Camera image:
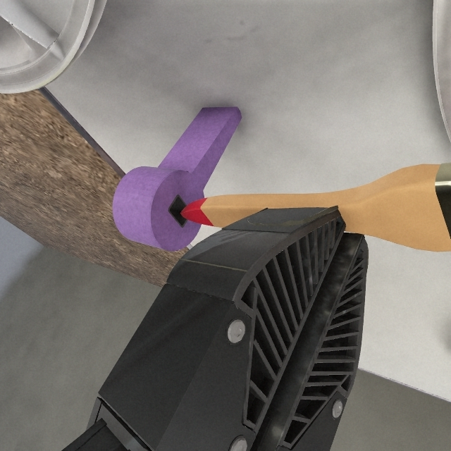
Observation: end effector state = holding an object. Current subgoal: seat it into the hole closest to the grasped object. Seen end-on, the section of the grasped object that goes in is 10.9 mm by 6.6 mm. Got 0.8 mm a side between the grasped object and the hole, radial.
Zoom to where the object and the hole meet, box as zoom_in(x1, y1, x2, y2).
zoom_in(160, 160, 260, 260)
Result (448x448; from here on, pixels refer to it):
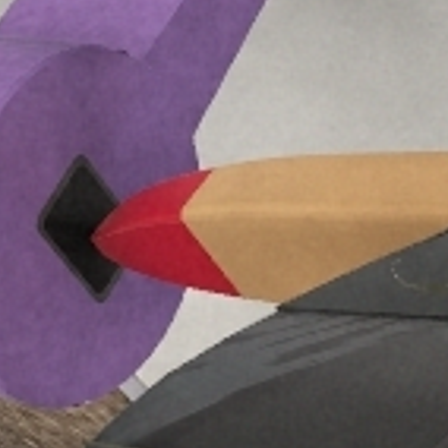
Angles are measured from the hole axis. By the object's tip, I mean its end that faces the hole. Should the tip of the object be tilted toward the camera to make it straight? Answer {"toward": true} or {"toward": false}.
{"toward": true}
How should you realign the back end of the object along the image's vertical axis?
Tilt it down
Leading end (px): (109, 234)
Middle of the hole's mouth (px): (91, 230)
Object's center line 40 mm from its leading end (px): (389, 232)
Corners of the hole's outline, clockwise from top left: (81, 160), (137, 234), (100, 297), (40, 225)
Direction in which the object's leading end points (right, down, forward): [-0.66, -0.02, 0.75]
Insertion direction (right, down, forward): [-0.82, -0.17, 0.54]
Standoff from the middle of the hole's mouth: 0.25 cm
